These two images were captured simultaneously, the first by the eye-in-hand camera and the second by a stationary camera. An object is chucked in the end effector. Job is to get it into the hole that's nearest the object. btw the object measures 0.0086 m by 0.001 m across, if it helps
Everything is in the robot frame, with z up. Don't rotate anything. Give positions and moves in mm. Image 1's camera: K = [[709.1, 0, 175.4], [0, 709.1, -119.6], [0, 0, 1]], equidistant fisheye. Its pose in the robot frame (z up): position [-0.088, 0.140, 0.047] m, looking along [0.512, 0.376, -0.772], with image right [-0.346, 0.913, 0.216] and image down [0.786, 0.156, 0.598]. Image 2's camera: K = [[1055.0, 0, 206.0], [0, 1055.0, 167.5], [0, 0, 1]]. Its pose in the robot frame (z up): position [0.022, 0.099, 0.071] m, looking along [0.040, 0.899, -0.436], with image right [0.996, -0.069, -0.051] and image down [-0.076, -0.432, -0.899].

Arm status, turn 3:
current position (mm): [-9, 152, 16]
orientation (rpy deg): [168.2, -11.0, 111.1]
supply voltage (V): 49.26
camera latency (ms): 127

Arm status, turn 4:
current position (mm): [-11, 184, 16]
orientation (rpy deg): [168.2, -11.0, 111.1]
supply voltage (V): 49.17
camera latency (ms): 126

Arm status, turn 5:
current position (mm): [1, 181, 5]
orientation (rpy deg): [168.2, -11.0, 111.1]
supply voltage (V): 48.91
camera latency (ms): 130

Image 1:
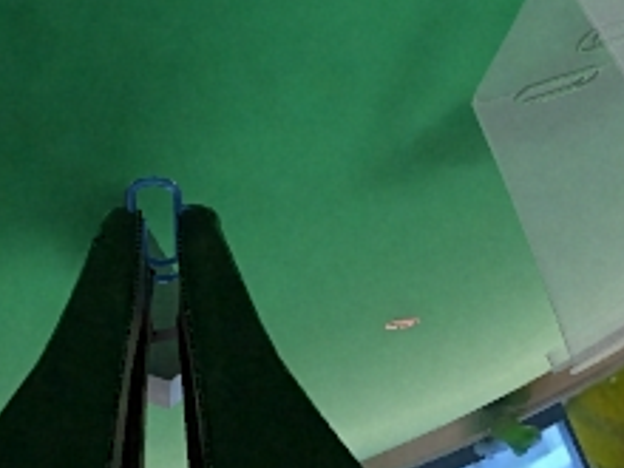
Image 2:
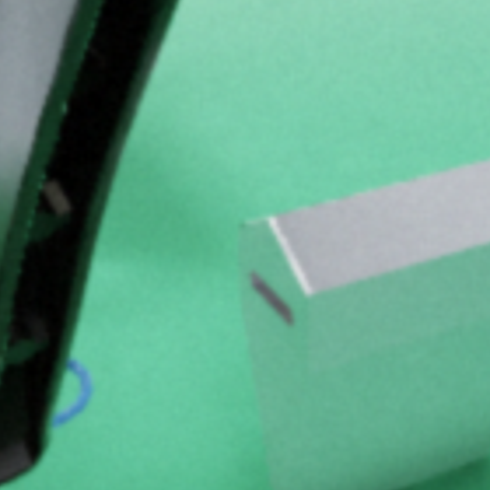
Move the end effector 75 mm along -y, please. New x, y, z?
[1, 106, 5]
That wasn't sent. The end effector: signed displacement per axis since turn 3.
[10, 29, -11]
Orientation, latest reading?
[168.2, -11.0, 111.1]
